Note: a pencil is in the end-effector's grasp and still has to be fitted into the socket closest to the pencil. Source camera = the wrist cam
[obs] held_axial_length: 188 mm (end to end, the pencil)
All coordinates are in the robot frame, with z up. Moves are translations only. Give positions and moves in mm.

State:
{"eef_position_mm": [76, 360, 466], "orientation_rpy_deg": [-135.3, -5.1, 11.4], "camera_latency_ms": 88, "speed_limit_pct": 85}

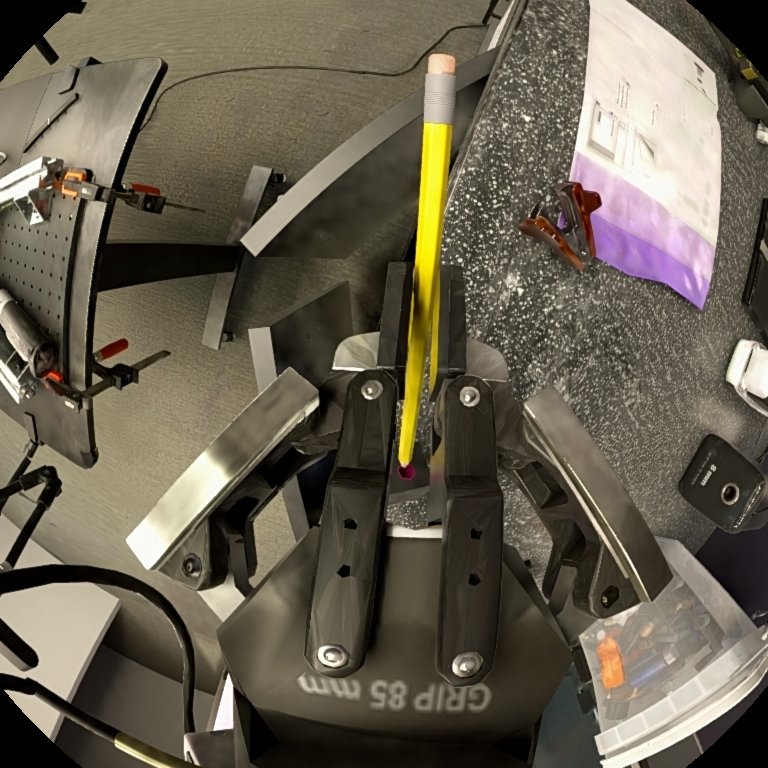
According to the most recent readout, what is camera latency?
88 ms
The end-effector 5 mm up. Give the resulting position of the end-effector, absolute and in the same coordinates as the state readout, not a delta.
[76, 360, 471]
